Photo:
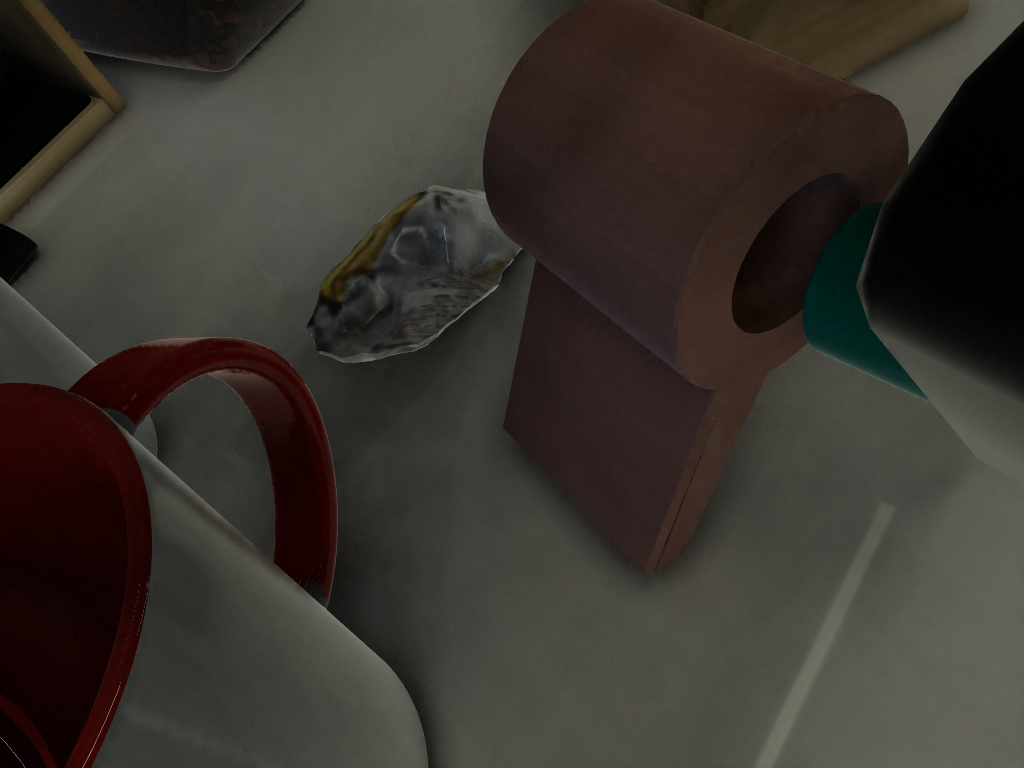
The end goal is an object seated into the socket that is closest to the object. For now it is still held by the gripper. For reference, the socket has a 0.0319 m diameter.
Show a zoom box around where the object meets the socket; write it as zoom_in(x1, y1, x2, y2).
zoom_in(640, 140, 970, 470)
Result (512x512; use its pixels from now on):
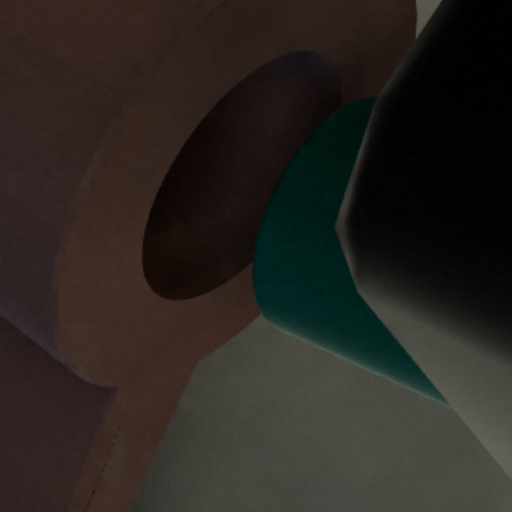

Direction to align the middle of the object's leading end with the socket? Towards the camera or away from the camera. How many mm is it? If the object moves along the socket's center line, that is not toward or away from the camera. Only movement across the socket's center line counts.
towards, 8 mm

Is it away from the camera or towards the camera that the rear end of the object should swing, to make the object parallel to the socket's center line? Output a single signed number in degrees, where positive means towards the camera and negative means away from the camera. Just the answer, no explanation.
-5

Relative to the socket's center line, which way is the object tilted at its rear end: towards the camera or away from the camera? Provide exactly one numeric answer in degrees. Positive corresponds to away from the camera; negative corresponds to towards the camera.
-5
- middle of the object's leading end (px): (328, 215)
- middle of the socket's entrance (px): (243, 182)
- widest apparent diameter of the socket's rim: 290 px
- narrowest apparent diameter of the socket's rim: 130 px
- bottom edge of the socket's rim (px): (164, 298)
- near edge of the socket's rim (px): (182, 146)
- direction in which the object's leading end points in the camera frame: [-0.58, -0.41, 0.70]
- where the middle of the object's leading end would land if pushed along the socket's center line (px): (279, 186)
